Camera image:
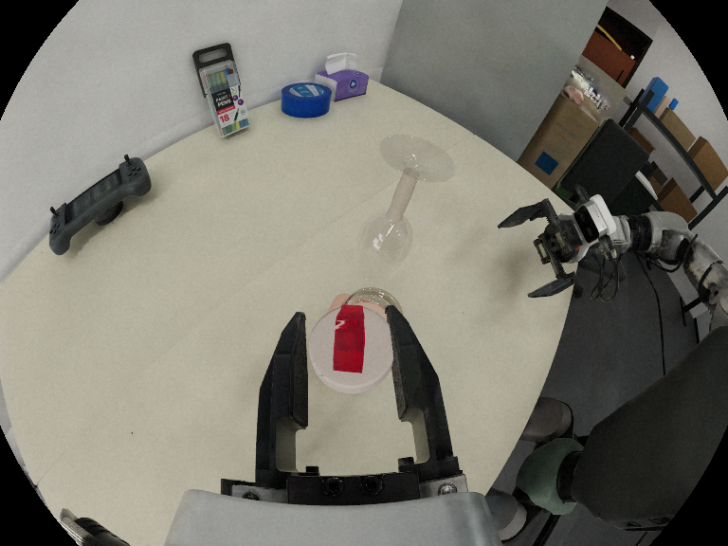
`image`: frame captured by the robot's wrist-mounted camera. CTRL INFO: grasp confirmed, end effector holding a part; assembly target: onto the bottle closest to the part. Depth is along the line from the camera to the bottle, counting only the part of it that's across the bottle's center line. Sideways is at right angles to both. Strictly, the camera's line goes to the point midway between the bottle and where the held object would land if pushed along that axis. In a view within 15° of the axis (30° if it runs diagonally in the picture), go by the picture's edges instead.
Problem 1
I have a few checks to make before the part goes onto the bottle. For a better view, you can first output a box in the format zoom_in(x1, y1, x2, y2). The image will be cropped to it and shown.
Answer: zoom_in(200, 260, 480, 540)
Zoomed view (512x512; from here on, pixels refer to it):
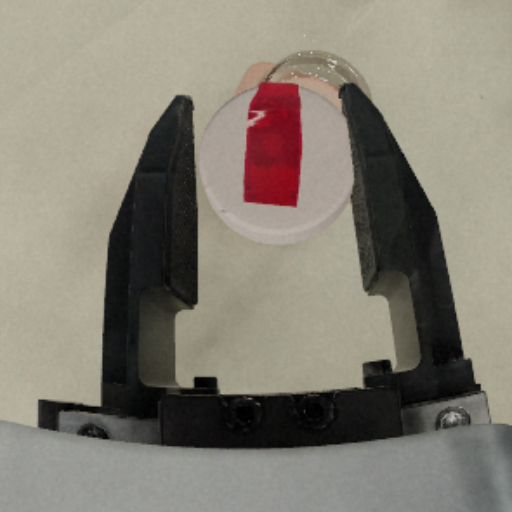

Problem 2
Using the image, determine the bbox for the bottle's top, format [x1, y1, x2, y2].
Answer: [260, 49, 373, 156]

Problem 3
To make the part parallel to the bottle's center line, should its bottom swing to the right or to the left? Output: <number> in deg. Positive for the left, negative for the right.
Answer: 8

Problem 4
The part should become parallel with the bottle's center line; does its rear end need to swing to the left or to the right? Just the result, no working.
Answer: right

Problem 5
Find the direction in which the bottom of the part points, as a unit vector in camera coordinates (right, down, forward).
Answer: [-0.01, 0.51, 0.86]

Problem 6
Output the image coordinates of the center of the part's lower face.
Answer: [279, 169]

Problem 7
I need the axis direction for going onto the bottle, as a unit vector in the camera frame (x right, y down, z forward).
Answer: [-0.18, 0.51, 0.84]

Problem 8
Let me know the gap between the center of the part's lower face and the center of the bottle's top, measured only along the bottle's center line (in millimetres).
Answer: 10.4 mm

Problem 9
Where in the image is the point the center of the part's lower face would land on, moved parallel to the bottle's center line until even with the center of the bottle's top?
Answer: [274, 178]

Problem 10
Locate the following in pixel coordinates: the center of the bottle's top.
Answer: [318, 100]

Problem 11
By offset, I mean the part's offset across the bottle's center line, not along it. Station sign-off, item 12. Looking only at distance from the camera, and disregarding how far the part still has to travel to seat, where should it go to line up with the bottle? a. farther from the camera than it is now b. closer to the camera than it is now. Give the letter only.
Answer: a

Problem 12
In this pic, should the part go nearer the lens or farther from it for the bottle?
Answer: Farther

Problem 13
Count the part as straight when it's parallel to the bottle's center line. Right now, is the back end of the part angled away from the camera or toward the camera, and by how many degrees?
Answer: Toward the camera, 5 degrees
